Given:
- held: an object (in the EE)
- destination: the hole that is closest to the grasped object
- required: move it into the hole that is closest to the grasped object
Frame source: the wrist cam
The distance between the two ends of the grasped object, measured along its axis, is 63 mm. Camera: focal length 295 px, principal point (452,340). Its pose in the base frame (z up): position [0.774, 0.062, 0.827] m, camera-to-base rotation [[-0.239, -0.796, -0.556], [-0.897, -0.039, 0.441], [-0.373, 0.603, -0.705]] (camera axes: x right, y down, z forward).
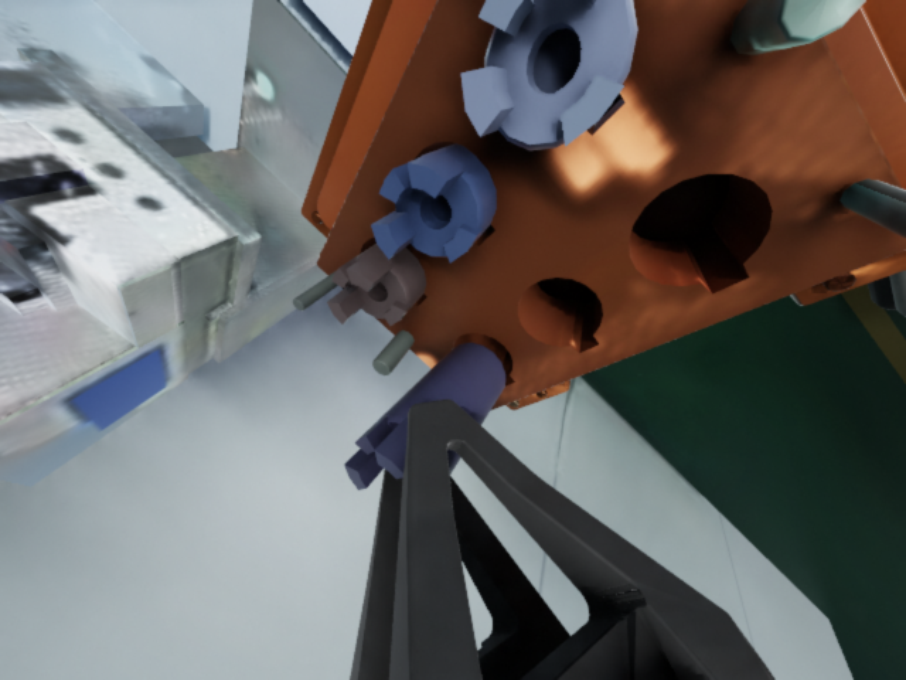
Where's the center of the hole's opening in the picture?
(484,361)

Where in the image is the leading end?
(475,370)

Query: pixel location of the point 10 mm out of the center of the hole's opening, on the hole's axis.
(477,376)

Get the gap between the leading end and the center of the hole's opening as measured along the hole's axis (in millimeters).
7.6

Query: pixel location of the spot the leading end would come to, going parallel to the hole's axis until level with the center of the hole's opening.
(480,359)

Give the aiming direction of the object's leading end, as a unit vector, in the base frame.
[-0.19, -0.08, -0.98]

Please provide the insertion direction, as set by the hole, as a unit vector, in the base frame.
[0.00, 0.00, -1.00]

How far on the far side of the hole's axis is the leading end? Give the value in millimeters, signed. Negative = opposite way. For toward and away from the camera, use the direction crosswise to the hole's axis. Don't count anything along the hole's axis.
-0.5

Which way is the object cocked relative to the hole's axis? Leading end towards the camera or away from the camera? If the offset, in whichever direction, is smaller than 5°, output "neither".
Away

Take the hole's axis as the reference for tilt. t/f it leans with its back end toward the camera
true

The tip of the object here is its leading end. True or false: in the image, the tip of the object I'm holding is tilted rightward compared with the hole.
True

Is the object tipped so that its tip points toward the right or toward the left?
Its tip points toward the right.

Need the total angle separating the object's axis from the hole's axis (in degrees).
11.7
